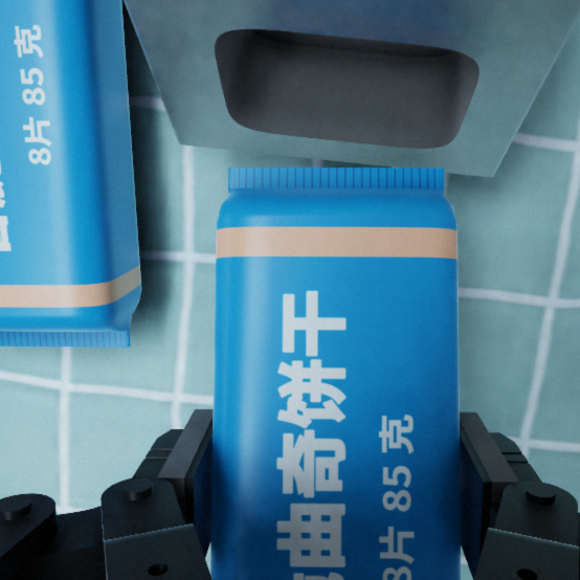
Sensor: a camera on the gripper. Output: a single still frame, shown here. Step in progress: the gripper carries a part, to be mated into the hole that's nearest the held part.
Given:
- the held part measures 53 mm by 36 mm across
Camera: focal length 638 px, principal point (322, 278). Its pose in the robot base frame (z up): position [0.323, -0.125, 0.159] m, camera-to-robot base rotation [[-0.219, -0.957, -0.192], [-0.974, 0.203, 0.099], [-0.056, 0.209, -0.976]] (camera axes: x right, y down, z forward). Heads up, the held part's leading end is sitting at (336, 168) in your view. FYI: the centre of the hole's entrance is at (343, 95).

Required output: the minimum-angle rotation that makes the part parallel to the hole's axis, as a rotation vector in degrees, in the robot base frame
[2, 15, -5]
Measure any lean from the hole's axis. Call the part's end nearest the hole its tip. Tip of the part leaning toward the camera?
Yes
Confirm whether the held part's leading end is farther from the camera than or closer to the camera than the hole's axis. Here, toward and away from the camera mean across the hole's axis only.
farther
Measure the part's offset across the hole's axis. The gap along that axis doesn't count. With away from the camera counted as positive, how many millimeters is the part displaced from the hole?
15.9 mm
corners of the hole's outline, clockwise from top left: (207, 23), (489, 51), (451, 152), (231, 129)
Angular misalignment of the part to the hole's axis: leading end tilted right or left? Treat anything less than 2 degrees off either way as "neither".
left
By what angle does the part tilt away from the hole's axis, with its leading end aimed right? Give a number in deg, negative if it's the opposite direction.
-6.7
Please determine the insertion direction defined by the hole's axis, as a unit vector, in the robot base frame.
[0.81, -0.27, -0.52]
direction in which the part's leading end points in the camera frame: [0.01, -1.00, 0.07]
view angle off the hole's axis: 54.7 degrees
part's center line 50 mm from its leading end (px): (335, 381)
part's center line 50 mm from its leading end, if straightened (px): (310, 377)
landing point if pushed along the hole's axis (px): (340, 135)
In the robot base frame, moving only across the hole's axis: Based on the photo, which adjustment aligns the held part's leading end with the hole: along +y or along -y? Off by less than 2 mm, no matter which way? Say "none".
-y
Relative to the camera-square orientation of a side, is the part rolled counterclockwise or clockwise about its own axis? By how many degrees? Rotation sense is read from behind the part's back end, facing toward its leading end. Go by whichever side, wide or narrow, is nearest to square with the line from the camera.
clockwise, 0.6 degrees
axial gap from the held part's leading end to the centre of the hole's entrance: 8.9 mm
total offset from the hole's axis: 15.9 mm
